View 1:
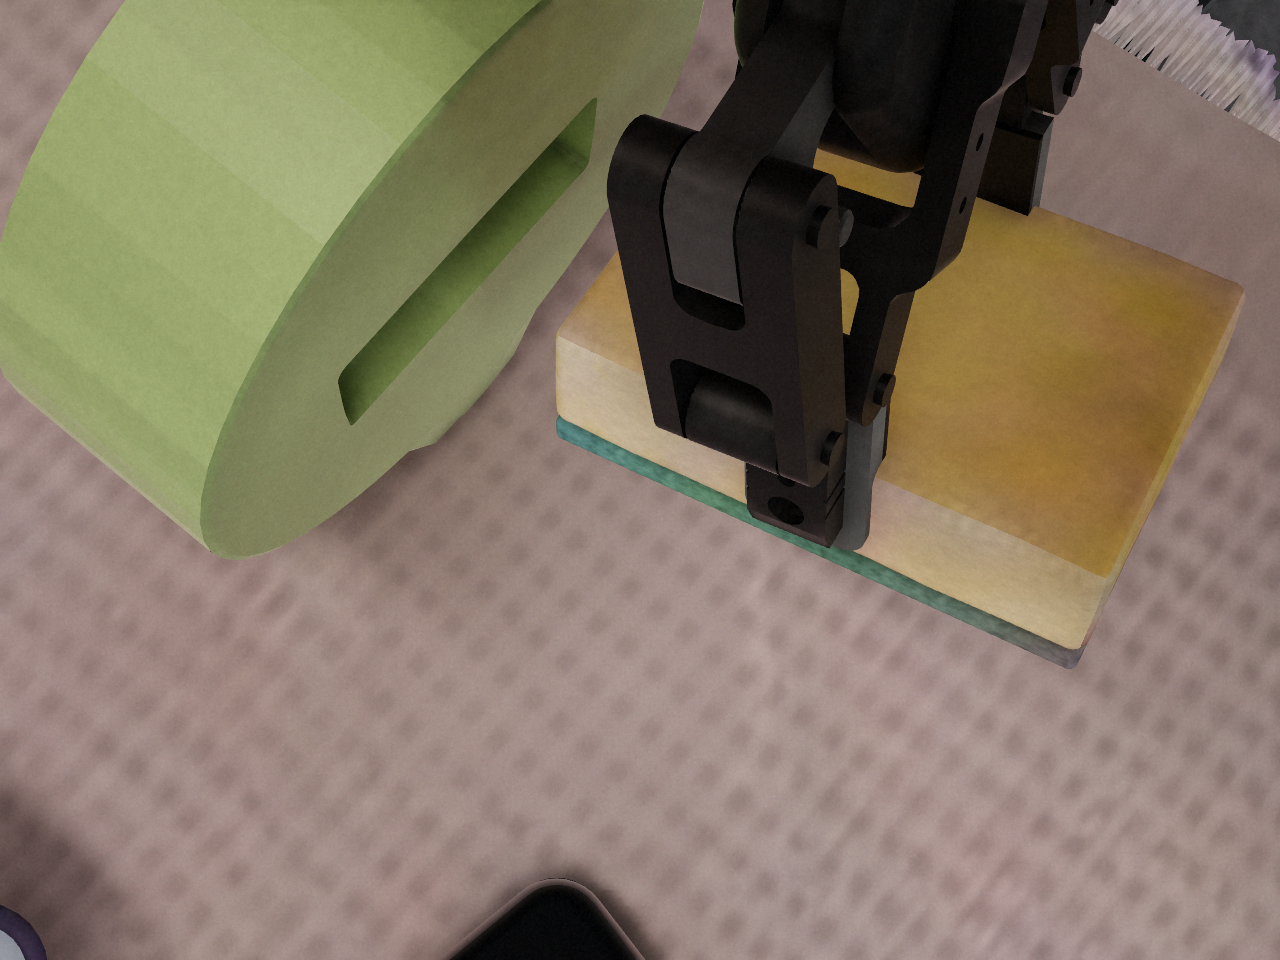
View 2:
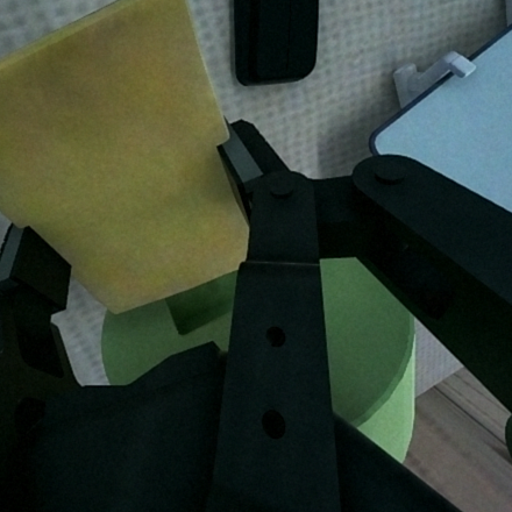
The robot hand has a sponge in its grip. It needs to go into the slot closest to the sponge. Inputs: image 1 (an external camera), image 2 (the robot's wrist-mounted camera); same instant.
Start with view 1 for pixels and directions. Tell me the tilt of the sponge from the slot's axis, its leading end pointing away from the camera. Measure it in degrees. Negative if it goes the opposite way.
+10

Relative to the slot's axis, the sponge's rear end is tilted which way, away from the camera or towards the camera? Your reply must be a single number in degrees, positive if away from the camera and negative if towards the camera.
-10

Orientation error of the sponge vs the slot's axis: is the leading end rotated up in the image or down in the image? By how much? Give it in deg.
down, 14°

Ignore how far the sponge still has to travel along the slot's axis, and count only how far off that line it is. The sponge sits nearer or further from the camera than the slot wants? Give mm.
Further, 5.6 mm.

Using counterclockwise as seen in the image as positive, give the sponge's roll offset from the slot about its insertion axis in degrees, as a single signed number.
-15

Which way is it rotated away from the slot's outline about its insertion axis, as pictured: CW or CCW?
CW
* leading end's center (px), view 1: x=645, y=258
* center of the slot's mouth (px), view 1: x=471, y=262
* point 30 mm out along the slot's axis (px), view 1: x=598, y=362
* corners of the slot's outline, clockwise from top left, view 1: x=598, y=90, x=589, y=163, x=349, y=428, x=335, y=377
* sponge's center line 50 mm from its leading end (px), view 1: x=893, y=361
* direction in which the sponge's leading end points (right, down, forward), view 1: [-0.87, -0.40, 0.28]
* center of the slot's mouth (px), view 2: x=234, y=282
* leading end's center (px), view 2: x=184, y=263
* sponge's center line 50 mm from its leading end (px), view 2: x=134, y=184
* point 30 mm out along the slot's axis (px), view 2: x=220, y=232
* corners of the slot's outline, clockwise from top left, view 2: x=162, y=295, x=275, y=239, x=314, y=267, x=179, y=338
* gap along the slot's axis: 24.1 mm
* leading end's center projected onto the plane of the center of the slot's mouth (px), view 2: x=198, y=302
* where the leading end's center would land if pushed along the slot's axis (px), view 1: x=545, y=179

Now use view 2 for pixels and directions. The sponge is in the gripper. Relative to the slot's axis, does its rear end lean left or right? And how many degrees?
left, 7°

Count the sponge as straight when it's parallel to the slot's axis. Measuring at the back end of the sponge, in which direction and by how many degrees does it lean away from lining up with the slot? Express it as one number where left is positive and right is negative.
+7°
